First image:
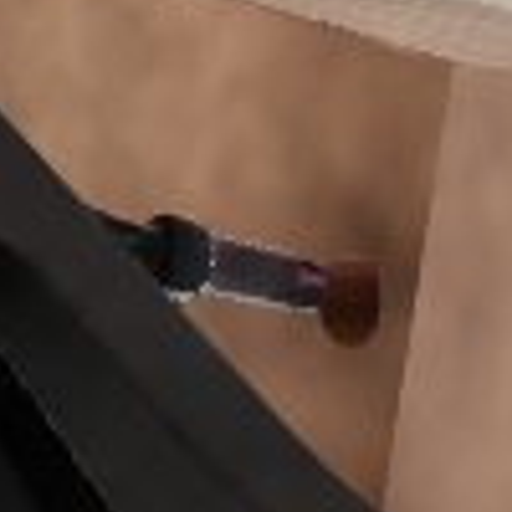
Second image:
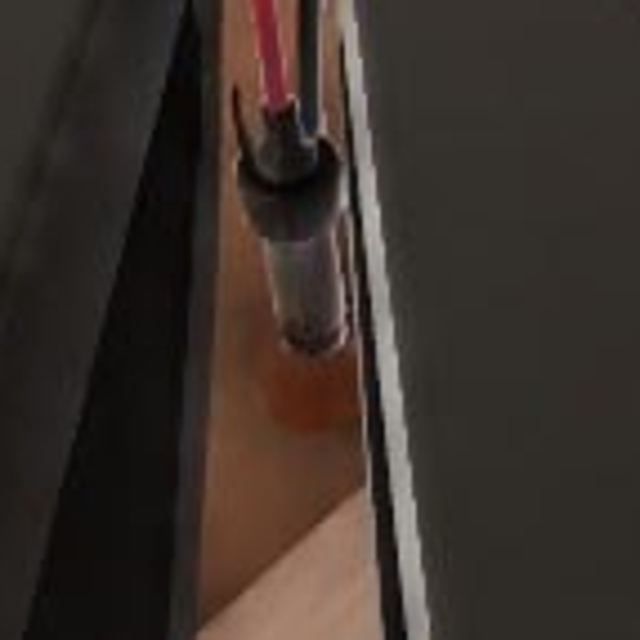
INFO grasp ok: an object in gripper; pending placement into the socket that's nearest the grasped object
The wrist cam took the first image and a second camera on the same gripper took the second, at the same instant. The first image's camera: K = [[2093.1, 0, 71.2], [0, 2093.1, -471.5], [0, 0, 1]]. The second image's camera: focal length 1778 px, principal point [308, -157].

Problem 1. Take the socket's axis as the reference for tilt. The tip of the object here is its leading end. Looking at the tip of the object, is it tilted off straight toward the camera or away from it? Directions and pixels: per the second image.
Toward
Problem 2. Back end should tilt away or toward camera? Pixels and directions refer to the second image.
toward
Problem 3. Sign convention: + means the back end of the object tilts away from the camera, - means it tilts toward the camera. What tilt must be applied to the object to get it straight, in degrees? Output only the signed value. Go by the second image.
-11
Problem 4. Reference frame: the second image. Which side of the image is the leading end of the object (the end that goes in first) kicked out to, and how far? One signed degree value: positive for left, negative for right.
3°
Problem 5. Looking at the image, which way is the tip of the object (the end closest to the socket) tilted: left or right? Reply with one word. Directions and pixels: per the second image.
left
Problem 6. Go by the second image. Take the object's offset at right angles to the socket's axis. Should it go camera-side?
Yes.
